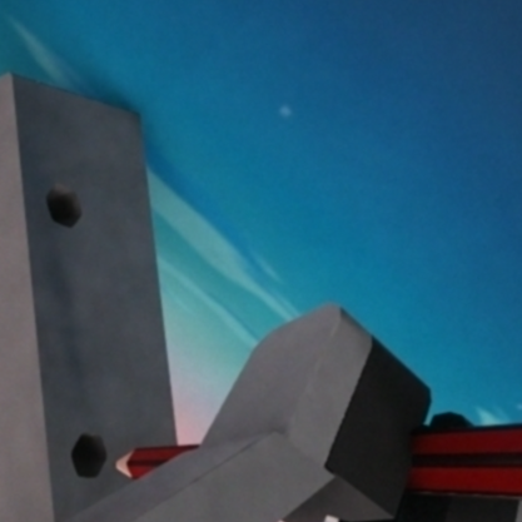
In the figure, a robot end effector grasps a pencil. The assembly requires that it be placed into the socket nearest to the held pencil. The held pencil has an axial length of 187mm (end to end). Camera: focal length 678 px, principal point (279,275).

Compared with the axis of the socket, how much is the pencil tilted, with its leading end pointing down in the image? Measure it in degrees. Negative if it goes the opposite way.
0
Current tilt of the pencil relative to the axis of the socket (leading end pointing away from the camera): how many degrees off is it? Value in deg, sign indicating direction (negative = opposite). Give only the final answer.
27
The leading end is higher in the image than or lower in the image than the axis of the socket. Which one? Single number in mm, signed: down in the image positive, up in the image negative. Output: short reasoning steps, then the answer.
Leading end at (114,464), socket at (89,455)
Gap along the axis ≈ 8.4 mm
Pushed straight in, it lands at (89,465)
Its miss has a component of 9.9 px down in the image
Scale that way ≈ 4.3 px/mm
Offset = 9.9 / 4.3 = 2.3 mm
Final answer: 2.3
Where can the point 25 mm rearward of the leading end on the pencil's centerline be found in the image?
(152,464)
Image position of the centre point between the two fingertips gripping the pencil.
(406,395)
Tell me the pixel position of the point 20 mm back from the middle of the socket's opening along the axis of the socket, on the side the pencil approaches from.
(151,452)
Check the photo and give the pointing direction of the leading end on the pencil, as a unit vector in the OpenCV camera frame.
[-0.51, 0.23, 0.83]
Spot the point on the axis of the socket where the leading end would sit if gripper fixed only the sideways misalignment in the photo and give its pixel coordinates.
(114,454)
